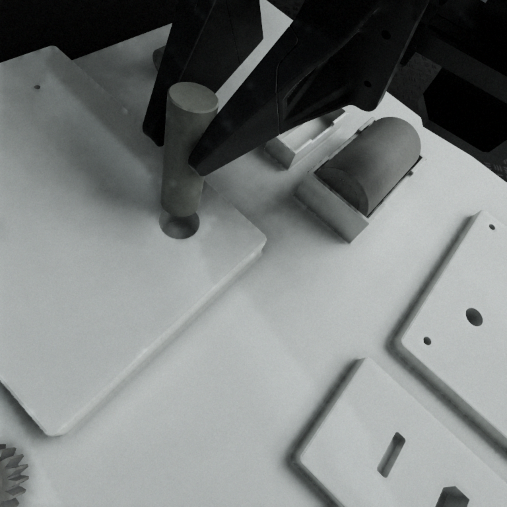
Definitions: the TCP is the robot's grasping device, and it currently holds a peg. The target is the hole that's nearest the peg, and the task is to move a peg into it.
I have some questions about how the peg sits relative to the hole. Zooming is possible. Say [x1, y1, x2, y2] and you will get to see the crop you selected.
[90, 80, 310, 300]
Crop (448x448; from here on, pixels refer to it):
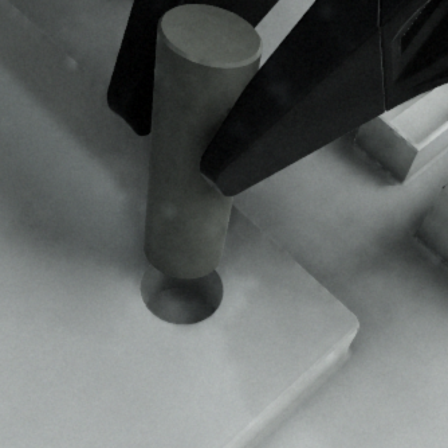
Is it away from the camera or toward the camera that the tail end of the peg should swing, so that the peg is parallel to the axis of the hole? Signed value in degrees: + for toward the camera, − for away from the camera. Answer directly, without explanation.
8.4
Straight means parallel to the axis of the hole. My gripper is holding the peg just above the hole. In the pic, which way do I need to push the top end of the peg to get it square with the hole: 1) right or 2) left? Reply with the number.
2
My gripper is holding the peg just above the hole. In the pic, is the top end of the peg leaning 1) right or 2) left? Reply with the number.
1
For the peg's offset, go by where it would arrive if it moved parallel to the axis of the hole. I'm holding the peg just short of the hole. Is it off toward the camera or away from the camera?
It's off away from the camera.
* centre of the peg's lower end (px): (183, 250)
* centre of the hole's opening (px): (182, 288)
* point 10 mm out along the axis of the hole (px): (183, 262)
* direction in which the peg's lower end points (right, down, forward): [-0.26, 0.56, 0.79]
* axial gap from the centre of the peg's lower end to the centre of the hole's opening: 3 mm
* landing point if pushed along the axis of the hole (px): (182, 258)
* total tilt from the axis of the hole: 8.9°
